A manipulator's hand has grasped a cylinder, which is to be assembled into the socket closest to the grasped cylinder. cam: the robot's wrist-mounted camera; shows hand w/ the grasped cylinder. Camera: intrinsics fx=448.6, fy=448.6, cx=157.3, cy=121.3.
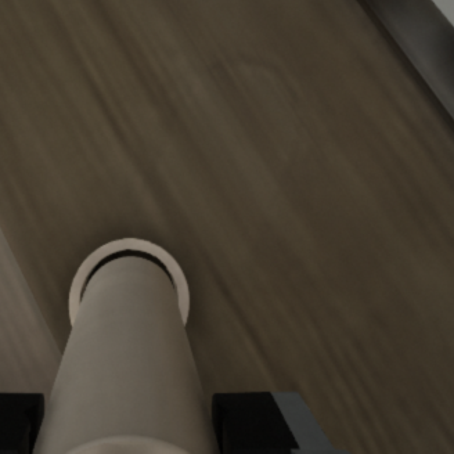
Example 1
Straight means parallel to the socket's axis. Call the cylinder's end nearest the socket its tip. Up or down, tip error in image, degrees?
Up 12.5°
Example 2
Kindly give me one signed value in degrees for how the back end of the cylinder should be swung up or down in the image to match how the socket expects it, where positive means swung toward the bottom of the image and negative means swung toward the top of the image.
-12.5°
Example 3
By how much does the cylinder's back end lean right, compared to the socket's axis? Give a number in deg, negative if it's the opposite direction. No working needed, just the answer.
-0.5
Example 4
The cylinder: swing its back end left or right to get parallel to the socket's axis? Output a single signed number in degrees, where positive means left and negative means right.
-0.5
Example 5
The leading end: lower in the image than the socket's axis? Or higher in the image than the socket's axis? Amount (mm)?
0 mm
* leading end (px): (129, 302)
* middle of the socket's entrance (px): (129, 301)
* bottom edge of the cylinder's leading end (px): (128, 350)
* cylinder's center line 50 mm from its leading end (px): (126, 390)
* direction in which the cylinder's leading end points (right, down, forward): [-0.05, 0.04, 1.00]
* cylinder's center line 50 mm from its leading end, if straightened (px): (129, 334)
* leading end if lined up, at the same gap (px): (129, 304)
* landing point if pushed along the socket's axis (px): (129, 299)
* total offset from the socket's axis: 0 mm
